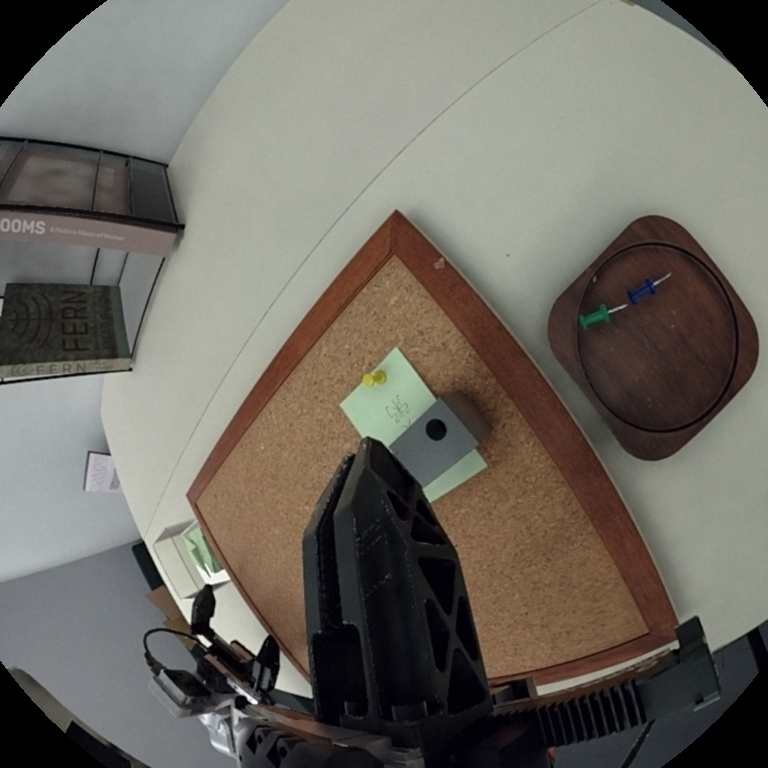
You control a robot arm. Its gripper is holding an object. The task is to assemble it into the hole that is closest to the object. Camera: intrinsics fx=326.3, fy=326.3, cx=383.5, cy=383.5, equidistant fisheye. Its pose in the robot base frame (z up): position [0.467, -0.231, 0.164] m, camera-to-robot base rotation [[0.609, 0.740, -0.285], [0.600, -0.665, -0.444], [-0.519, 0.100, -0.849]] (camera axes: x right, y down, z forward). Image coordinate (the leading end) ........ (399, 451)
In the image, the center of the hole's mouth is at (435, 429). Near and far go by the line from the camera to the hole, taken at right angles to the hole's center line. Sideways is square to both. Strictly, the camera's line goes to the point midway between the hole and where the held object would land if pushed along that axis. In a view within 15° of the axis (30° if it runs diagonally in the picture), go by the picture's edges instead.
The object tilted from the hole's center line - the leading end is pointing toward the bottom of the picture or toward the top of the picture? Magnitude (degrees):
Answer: Unclear from this view: probably between 18° up and 10° down. A closer look or another angle would help.

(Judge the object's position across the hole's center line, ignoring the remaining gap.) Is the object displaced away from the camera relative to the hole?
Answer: Yes

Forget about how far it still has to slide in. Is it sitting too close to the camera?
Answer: No

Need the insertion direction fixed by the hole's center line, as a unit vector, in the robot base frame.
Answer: [0.00, 0.00, -1.00]

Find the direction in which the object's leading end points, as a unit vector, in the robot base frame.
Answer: [-0.02, 0.02, -1.00]

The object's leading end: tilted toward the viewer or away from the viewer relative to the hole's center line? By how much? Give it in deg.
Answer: Hard to tell from this view: probably between 11° toward and 17° away. A closer look or another angle would help.

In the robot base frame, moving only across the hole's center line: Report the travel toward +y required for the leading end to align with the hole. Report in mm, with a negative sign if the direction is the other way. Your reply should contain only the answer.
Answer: 2.2

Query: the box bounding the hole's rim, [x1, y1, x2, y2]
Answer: [425, 418, 446, 440]

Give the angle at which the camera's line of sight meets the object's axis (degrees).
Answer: 34°

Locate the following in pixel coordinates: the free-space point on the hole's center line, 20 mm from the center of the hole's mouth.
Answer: (414, 442)

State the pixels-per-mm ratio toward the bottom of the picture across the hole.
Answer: 2.4

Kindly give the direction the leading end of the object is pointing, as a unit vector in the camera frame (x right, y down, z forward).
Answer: [0.52, -0.12, 0.84]

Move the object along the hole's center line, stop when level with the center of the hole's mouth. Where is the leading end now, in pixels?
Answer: (432, 432)

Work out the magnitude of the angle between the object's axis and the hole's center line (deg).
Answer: 1°
